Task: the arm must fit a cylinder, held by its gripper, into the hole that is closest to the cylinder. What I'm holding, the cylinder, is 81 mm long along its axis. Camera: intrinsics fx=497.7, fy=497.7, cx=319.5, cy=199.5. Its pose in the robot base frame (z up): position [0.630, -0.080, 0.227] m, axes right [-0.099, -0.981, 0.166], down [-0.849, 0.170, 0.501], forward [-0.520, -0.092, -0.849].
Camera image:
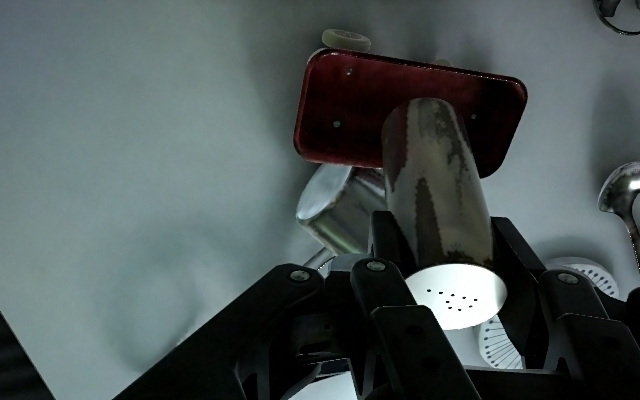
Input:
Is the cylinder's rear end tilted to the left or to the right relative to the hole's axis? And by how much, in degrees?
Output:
left, 12°
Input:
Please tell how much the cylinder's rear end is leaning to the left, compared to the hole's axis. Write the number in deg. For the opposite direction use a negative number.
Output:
12
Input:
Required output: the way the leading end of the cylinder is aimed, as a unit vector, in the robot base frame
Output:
[0.20, -0.24, -0.95]
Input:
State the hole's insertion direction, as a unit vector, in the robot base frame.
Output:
[0.00, 0.00, -1.00]
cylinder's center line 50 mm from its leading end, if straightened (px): (476, 193)
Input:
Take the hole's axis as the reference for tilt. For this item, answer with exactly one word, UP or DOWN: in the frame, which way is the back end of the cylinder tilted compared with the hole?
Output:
DOWN
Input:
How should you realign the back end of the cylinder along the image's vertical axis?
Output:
Tilt it up
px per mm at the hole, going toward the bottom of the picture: 2.2
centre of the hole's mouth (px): (413, 120)
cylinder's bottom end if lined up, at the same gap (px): (423, 132)
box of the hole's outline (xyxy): [294, 50, 530, 177]
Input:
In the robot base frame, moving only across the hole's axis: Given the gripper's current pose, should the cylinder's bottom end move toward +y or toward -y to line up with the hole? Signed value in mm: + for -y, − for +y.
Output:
0.4
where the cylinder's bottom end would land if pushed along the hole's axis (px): (412, 121)
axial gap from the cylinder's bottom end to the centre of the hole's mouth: 12.3 mm
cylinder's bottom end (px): (422, 132)
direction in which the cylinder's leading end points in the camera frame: [0.05, -0.68, 0.73]
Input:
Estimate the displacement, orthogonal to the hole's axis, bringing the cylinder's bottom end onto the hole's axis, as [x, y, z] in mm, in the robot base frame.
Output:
[0.0, -0.4, 0.0]
